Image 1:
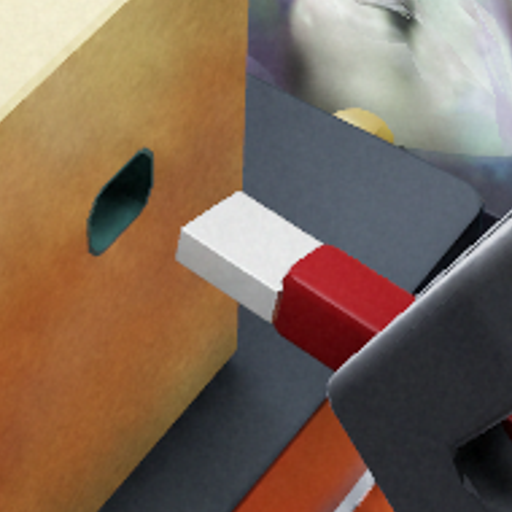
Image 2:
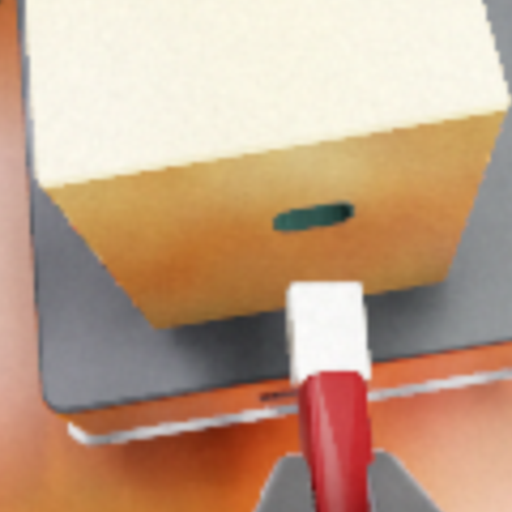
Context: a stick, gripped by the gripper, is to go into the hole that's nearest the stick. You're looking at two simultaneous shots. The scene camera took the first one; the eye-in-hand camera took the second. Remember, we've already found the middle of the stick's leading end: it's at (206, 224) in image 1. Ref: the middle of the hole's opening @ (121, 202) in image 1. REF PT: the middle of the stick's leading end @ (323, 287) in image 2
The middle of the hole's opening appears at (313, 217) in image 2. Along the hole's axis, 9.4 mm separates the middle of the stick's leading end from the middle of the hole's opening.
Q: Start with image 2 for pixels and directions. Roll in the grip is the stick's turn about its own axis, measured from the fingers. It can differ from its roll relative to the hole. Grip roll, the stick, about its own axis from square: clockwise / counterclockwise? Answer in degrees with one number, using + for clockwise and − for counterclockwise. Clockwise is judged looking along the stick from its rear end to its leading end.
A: 11
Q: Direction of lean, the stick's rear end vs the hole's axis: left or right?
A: left
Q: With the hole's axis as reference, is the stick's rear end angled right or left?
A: left
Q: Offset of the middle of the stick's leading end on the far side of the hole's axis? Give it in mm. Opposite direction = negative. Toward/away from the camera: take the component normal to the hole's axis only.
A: -3.8
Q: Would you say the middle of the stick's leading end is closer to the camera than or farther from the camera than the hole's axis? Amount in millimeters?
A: closer, 3.8 mm
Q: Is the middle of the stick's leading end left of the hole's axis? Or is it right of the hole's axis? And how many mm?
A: left, 0.4 mm
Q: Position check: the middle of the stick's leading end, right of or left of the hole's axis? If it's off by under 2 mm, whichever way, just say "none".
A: none
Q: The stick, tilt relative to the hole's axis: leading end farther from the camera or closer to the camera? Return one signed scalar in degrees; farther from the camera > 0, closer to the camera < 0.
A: 0
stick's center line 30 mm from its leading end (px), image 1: (498, 415)
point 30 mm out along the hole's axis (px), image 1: (415, 360)
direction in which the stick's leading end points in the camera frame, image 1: [-0.76, -0.47, 0.45]
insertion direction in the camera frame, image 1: [-0.82, -0.41, 0.40]
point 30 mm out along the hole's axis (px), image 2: (362, 482)
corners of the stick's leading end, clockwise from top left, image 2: (290, 283), (361, 282), (354, 290), (284, 291)
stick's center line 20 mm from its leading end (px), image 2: (338, 476)
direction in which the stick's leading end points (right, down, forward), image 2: [-0.05, -0.92, 0.39]
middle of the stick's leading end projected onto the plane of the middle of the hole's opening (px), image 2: (308, 208)
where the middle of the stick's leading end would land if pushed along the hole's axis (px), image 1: (116, 176)
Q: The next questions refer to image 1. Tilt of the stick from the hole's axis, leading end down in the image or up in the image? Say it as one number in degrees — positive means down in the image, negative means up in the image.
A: -5
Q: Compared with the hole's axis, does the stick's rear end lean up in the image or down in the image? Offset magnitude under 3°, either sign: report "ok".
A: down
